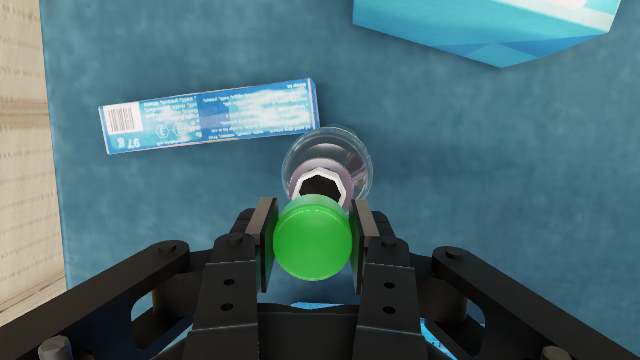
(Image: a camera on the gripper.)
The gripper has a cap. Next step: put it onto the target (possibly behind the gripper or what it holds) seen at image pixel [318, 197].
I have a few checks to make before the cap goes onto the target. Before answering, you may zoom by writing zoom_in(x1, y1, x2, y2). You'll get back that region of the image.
zoom_in(210, 150, 360, 300)
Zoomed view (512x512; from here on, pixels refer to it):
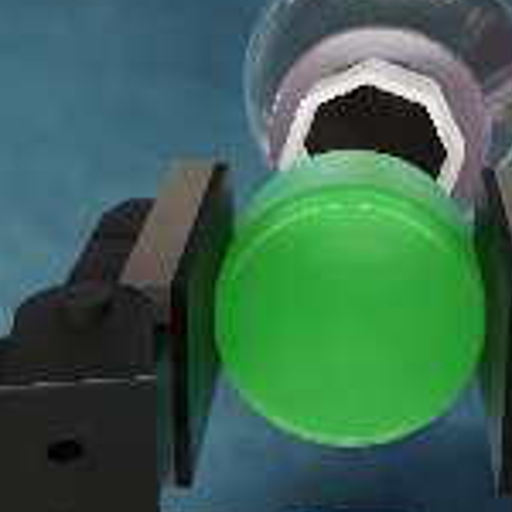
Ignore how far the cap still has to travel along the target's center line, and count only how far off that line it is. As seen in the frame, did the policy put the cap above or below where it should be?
Below
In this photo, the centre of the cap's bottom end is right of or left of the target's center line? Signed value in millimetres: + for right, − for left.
-0.8
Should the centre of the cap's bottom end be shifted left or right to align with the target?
Right
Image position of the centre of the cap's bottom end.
[353, 269]
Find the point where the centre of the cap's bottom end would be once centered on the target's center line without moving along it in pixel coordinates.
[359, 192]
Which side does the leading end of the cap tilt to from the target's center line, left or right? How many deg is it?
Left, 4 degrees
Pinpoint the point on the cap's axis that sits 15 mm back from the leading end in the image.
[350, 310]
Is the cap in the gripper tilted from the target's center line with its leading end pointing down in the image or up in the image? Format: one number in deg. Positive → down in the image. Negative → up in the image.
-1
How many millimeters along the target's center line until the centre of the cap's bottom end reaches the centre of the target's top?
Hard to tell when looking along the axis: probably 14 to 33 mm. A side view would settle it.
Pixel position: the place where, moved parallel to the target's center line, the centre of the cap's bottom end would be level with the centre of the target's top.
[364, 234]
